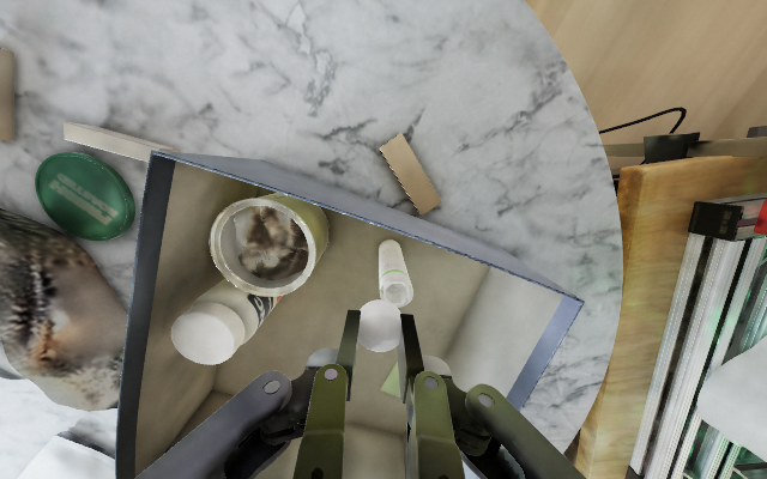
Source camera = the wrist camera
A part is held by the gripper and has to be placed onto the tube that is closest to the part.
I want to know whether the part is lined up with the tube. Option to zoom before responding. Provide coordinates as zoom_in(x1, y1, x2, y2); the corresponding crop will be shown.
zoom_in(300, 230, 420, 350)
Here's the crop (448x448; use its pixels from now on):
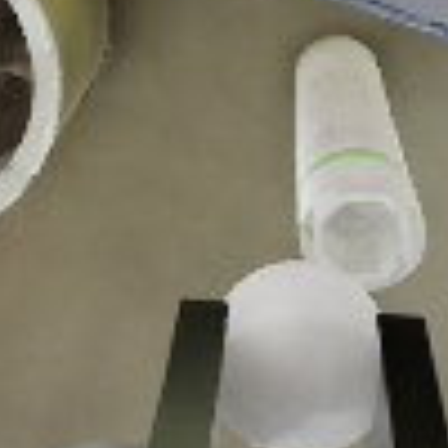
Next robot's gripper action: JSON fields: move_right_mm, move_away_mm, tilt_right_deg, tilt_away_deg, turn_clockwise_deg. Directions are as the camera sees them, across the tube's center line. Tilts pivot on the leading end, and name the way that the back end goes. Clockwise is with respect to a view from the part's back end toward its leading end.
{"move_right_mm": 11.8, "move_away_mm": 3.5, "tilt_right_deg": -1, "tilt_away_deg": 1, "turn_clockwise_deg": 0}
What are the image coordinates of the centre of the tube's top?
(362, 238)
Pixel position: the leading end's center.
(299, 330)
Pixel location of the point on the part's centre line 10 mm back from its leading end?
(300, 372)
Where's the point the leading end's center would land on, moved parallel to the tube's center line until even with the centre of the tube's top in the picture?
(298, 226)
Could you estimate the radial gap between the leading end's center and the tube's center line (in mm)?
12.3 mm
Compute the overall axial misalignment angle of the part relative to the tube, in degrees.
1.1°
